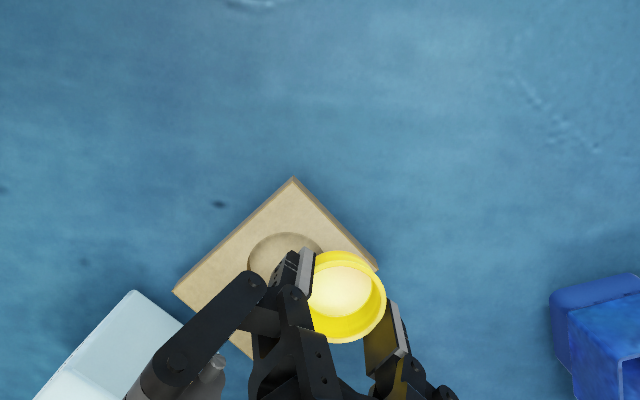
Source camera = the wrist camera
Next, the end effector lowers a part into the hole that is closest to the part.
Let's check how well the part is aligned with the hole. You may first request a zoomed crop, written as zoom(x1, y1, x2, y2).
zoom(200, 120, 470, 390)
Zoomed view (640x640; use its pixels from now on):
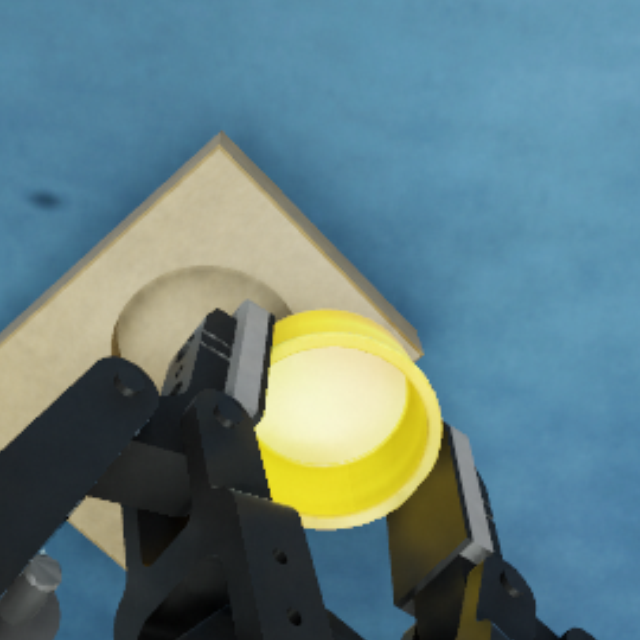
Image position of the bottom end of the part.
(324, 390)
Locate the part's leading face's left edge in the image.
(233, 390)
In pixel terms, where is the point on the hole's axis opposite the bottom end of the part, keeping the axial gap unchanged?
(203, 381)
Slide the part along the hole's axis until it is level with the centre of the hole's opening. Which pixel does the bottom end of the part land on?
(321, 363)
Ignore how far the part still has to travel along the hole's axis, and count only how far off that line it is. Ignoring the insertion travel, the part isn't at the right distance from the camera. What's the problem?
It's too far from the camera.
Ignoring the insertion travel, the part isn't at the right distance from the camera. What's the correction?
Bring it closer to the camera.
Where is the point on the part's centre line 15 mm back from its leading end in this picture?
(329, 426)
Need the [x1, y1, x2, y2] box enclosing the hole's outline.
[110, 265, 303, 439]
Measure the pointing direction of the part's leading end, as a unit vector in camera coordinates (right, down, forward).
[-0.02, -0.30, 0.95]
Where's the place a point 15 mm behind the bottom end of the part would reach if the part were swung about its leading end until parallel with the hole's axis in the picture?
(328, 425)
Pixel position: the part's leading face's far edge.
(321, 468)
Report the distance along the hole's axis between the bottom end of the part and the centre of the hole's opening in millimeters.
13 mm
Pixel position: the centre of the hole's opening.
(207, 355)
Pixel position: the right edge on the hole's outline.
(303, 355)
